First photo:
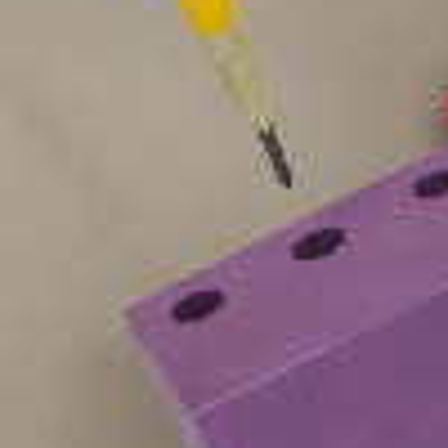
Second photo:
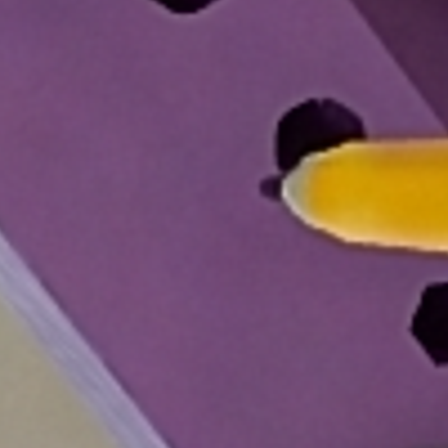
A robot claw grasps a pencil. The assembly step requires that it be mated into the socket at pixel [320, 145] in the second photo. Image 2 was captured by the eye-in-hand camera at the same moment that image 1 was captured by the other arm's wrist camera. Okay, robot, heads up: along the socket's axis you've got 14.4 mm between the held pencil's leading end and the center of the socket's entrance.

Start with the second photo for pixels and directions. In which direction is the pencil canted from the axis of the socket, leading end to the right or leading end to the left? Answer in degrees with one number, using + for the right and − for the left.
-1.3
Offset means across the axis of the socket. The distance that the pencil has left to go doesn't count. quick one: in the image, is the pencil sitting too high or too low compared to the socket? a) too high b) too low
b
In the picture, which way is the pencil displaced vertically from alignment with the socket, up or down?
Down
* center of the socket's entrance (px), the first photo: (317, 244)
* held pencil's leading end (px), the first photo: (289, 187)
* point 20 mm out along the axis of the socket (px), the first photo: (267, 128)
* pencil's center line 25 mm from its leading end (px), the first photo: (220, 28)
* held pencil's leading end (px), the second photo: (266, 187)
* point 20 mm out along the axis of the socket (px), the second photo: (379, 144)
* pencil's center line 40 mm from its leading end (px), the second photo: (407, 194)
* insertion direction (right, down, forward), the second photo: [-0.28, 0.02, 0.96]
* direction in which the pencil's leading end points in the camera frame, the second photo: [-0.30, 0.02, 0.95]
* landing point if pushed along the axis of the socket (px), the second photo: (230, 186)
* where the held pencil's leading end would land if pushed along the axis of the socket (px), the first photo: (325, 272)
